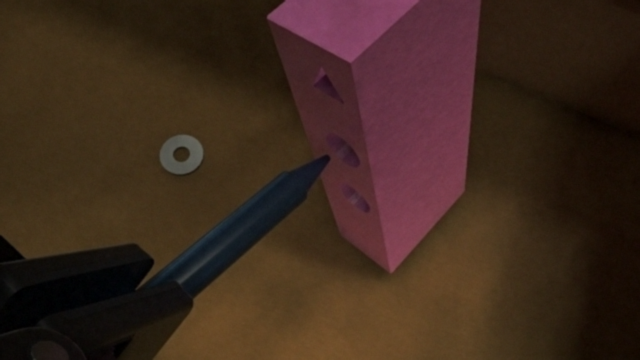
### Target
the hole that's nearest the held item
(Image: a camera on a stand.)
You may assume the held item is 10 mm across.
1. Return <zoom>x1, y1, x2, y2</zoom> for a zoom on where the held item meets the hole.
<zoom>220, 90, 400, 270</zoom>
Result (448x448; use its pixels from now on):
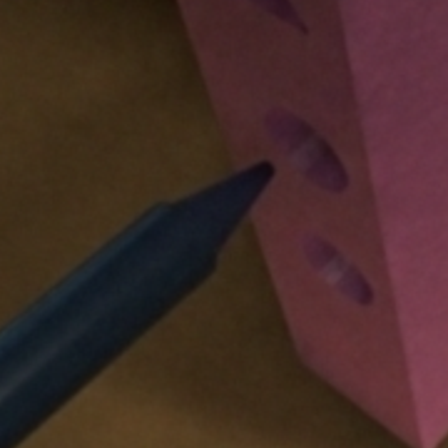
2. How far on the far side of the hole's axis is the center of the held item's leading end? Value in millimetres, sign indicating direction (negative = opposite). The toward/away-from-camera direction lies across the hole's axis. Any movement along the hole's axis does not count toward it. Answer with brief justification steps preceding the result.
Leading end at [269, 166], hole at [305, 150]
Gap along the axis ≈ 2.9 mm
Pushed straight in, it lands at [286, 150]
Its miss has a component of 13.0 px away from the camera
Scale that way ≈ 3.13 px/mm
Offset = 13.0 / 3.13 = 4.2 mm
Final answer: 4.2
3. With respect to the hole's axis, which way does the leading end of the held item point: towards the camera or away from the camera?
away
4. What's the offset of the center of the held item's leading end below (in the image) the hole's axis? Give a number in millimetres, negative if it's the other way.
-1.5
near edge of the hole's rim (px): [321, 136]
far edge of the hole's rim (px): [291, 164]
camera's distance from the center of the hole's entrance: 14.1 cm
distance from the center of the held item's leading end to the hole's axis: 4.4 mm
